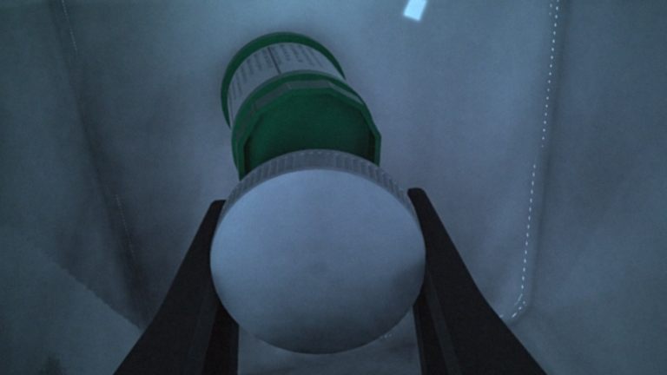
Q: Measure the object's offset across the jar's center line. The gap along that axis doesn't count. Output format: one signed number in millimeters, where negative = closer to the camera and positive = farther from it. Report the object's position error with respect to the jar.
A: 6
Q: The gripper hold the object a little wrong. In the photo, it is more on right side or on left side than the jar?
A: Left side
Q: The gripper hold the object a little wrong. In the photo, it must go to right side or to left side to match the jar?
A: Right side
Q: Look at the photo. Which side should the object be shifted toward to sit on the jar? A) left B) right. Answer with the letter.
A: B
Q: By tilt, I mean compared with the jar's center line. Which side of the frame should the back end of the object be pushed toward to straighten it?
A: Right
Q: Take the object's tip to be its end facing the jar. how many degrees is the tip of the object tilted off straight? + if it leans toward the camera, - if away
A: -7°
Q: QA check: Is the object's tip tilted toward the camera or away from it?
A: The tip is tilted 7° away from the camera.
